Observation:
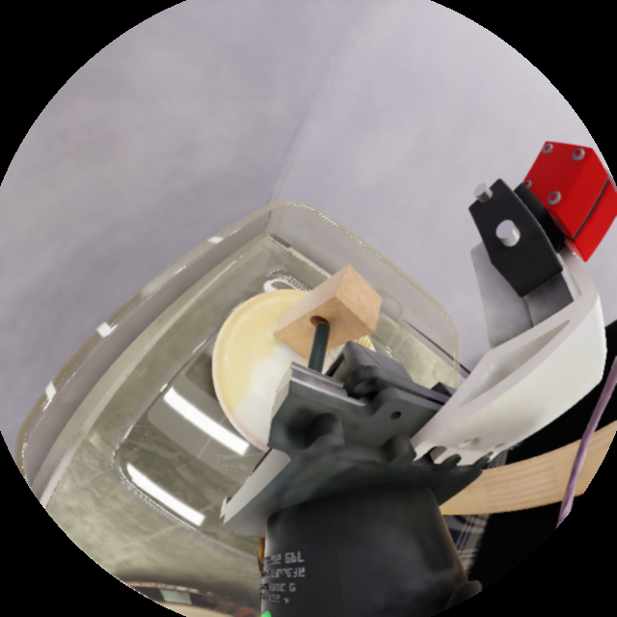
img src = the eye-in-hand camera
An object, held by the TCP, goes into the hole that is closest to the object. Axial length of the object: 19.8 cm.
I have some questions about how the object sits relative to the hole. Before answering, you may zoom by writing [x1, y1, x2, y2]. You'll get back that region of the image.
[290, 290, 390, 390]
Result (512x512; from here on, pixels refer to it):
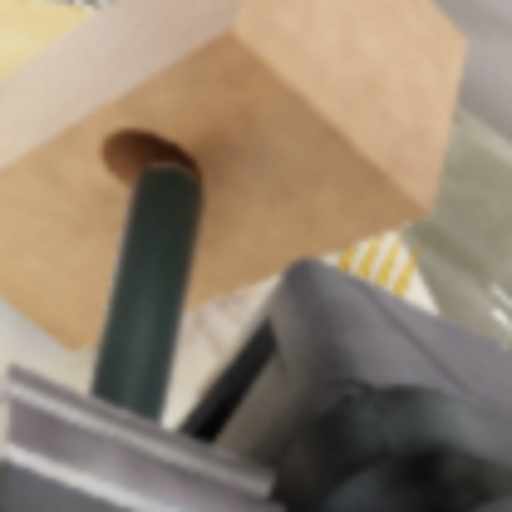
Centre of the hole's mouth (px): (151, 166)
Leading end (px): (171, 177)
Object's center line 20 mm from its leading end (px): (153, 269)
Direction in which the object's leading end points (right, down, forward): [0.19, -0.69, 0.70]
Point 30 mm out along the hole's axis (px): (89, 301)
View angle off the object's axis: 48.5°
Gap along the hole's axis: 2 mm
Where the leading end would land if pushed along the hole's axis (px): (176, 167)

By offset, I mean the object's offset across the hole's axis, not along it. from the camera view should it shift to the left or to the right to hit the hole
to the left

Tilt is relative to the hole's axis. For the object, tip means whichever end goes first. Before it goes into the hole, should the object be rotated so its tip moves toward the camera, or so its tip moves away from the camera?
It should be rotated so its tip moves toward the camera.

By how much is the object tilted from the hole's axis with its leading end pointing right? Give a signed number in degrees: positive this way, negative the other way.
-9.3

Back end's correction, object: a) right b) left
b

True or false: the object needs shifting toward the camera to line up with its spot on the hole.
False

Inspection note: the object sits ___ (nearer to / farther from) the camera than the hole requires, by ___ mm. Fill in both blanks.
Nearer to, 2 mm
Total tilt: 10.1°
